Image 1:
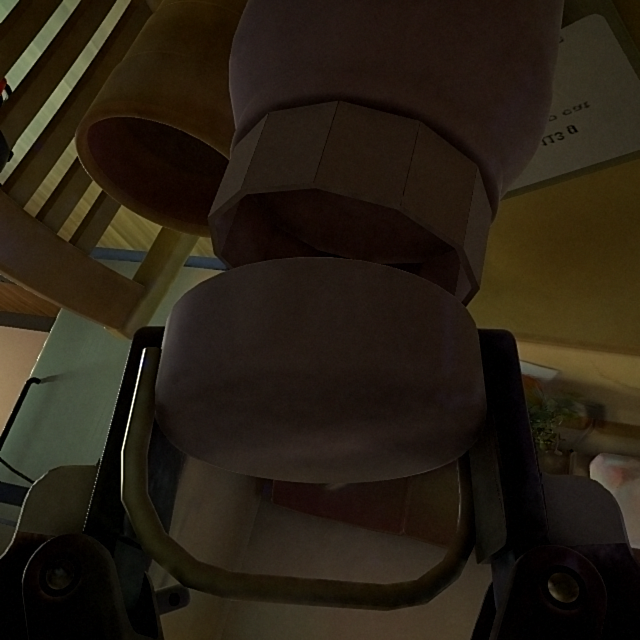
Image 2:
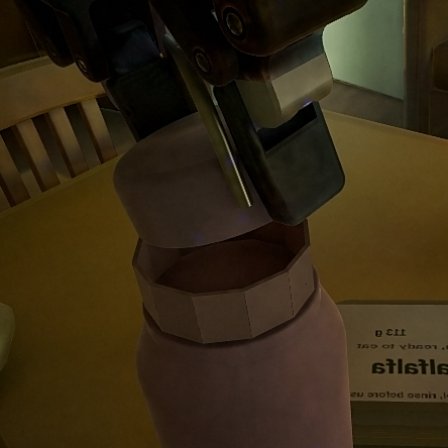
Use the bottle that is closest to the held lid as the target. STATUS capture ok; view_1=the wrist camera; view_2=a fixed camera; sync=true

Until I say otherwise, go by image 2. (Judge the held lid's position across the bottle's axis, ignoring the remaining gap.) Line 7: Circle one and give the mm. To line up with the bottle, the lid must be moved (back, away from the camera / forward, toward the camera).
Forward, toward the camera, 3 mm
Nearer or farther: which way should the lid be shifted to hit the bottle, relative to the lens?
Nearer
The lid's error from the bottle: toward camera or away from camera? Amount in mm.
Away from camera, 3 mm.
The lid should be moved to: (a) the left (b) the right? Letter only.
a
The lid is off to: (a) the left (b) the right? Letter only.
b
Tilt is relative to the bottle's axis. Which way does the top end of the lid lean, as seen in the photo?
Left
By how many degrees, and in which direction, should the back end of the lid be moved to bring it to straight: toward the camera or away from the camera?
8°, toward the camera
